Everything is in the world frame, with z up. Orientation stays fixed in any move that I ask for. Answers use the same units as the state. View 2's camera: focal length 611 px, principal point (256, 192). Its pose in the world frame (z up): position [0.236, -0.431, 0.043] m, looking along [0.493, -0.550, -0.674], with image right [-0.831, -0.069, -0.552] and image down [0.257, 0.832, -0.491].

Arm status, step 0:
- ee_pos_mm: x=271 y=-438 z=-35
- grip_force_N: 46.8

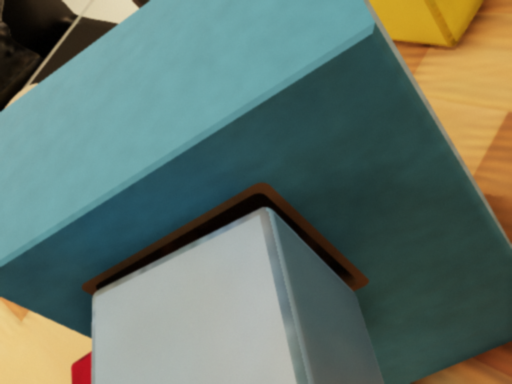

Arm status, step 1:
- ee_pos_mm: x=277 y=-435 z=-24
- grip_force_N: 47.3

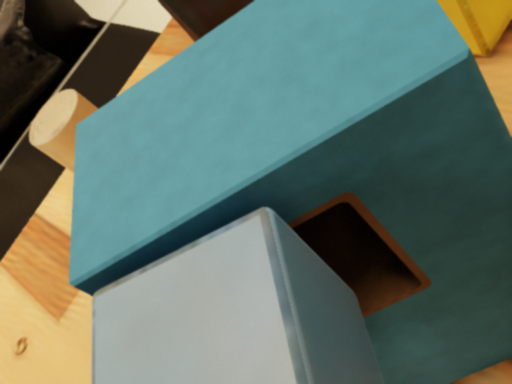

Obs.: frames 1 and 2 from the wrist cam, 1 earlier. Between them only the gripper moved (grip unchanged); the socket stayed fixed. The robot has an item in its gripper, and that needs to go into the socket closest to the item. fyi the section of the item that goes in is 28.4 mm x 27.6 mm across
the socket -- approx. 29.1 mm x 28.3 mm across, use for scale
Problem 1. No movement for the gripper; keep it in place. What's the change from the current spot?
x=0 y=0 z=0

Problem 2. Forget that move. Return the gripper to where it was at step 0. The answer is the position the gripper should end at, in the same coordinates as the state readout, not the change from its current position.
x=271 y=-438 z=-35
